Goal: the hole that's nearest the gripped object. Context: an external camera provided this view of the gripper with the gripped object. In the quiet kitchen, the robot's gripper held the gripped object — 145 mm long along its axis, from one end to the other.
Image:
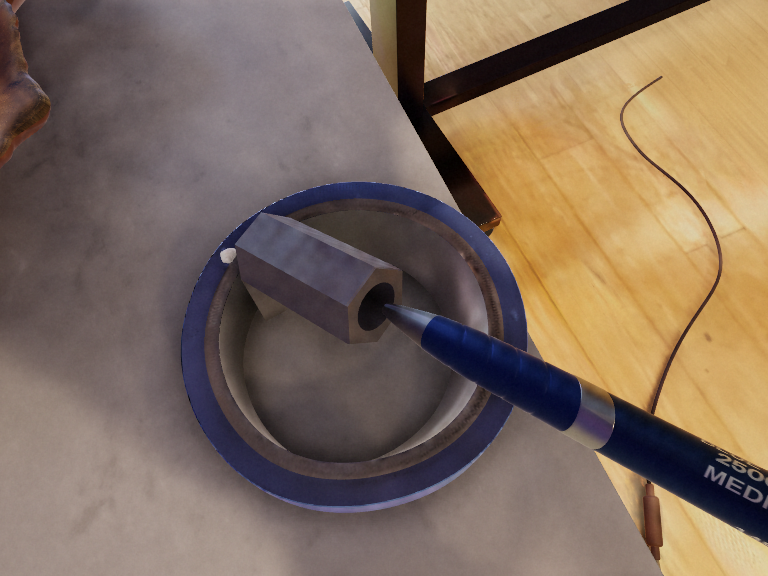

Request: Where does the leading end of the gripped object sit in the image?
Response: [385, 308]

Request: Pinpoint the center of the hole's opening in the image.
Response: [376, 306]

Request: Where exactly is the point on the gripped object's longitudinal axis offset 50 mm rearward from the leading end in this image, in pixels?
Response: [583, 412]

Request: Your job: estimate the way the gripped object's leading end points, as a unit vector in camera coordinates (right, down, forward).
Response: [-0.75, -0.37, 0.54]

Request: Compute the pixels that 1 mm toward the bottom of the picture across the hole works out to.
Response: 4.2

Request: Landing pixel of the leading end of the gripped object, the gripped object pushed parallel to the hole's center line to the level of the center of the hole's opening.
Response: [381, 306]

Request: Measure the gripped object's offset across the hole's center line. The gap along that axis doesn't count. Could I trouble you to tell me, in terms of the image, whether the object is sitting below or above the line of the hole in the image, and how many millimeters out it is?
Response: Above, 0.7 mm

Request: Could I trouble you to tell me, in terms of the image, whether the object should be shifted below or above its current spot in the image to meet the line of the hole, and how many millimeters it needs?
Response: Below, 0.7 mm

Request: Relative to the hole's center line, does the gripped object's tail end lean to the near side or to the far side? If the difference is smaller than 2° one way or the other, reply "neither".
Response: neither

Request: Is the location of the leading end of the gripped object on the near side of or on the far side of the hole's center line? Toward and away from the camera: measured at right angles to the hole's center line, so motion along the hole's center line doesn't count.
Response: far side

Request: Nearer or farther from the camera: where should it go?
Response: nearer

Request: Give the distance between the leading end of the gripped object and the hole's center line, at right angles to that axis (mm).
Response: 1.7 mm
